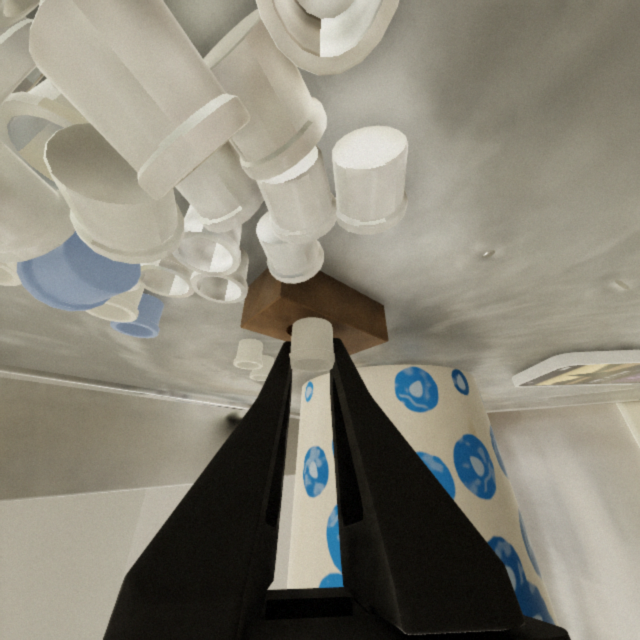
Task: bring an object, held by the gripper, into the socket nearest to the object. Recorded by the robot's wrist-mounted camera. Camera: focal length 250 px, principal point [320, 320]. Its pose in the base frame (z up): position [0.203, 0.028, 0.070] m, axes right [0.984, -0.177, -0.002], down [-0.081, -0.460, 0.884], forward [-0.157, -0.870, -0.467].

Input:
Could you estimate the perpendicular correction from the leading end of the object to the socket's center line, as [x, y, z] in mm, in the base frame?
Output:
[-4.5, -8.2, 0.0]
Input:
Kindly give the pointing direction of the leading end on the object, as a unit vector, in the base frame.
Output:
[-0.01, 0.00, -1.00]
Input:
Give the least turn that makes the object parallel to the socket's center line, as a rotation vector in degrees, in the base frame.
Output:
[0, -1, 0]
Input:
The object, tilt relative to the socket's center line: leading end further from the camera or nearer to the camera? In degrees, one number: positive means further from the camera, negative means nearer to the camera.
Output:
0
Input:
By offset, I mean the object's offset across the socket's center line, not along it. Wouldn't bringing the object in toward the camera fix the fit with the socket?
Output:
No
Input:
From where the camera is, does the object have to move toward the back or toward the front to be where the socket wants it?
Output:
back
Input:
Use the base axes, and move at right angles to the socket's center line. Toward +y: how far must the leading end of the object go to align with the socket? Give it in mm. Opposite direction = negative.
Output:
-8.2
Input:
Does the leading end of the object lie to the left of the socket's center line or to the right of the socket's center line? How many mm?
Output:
Right, 2.6 mm
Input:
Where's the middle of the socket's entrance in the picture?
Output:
[306, 331]
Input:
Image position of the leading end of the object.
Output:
[312, 326]
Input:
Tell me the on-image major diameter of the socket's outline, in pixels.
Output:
40 px
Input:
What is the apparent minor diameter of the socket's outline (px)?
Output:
17 px
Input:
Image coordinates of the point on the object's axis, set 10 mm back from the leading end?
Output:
[312, 348]
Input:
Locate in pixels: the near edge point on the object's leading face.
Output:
[312, 316]
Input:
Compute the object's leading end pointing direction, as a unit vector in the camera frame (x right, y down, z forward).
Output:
[-0.01, -0.88, 0.47]
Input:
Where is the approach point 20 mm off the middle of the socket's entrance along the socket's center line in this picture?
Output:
[305, 374]
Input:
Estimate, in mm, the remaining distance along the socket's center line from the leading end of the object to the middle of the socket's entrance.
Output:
1.8 mm
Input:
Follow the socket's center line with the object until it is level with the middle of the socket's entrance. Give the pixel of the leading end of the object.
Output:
[312, 322]
